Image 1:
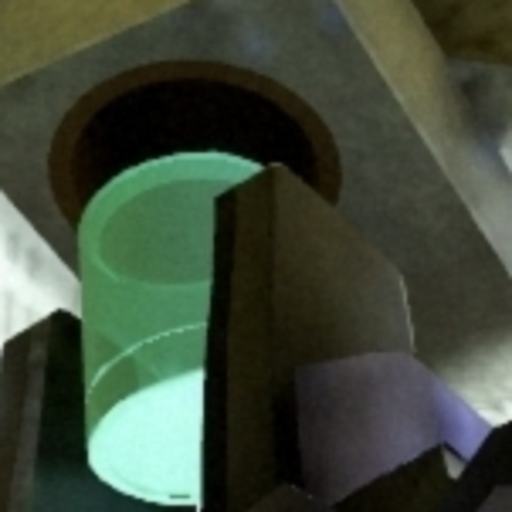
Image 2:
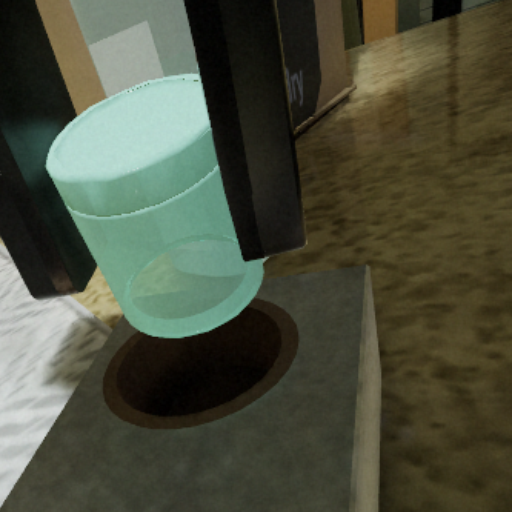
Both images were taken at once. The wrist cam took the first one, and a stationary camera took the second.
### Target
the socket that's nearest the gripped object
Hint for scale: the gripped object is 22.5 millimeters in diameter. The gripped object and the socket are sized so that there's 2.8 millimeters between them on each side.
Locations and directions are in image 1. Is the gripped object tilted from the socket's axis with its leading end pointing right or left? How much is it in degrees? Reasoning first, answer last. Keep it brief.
Leading end at (186, 222)
10 mm back along its center line: (195, 300)
If it were straight, that would be at (178, 293)
The difference has a component of 18.5 px right
At about 10.06 px/mm, that's 18.5 / 10.06 = 1.8 mm
Its tail end leans asin(1.8 / 10) = 10° that way, so its leading end points left
So: left, 10°

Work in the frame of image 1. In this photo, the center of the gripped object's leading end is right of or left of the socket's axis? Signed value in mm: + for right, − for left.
-0.4

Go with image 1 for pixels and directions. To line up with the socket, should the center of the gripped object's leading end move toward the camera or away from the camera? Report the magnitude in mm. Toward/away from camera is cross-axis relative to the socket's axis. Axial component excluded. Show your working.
Image 1: leading end at (186, 222), socket at (195, 176)
Image 2: leading end at (190, 284), socket at (195, 354)
Let g be the gap along the axis, d the offset away from image 1's camera, and s the offset to the right in image 1
s ≈ -0.4 mm
In image 1 it looks 4.8 mm out along the axis: 0.67 g + 0.74 d = 4.8
In image 2 it looks 10.4 mm out along the axis: 0.82 g - 0.24 d - 0.51 s = 10.4
Solving: g = 11.3 mm, d = -3.8 mm
So: away, 3.8 mm

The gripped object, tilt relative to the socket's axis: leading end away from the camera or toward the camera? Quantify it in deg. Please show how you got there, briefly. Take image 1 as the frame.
Leading end at (186, 222)
10 mm back along its center line: (195, 300)
If it were straight, that would be at (178, 293)
The difference has a component of 7.5 px away from the camera
At about 7.15 px/mm, that's 7.5 / 7.15 = 1.0 mm
Its tail end leans asin(1.0 / 10) = 6° that way, so its leading end points toward the camera
So: toward, 6°
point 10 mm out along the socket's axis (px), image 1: (188, 239)
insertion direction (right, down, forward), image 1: [-0.01, -0.52, 0.86]
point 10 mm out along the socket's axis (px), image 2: (175, 304)
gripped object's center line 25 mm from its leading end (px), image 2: (132, 126)
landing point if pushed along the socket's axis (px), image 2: (210, 341)
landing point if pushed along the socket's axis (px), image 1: (195, 151)

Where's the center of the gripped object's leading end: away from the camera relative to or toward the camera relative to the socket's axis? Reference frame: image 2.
away

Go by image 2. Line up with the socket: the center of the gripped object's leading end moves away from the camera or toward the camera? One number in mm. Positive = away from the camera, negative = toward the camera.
-2.0
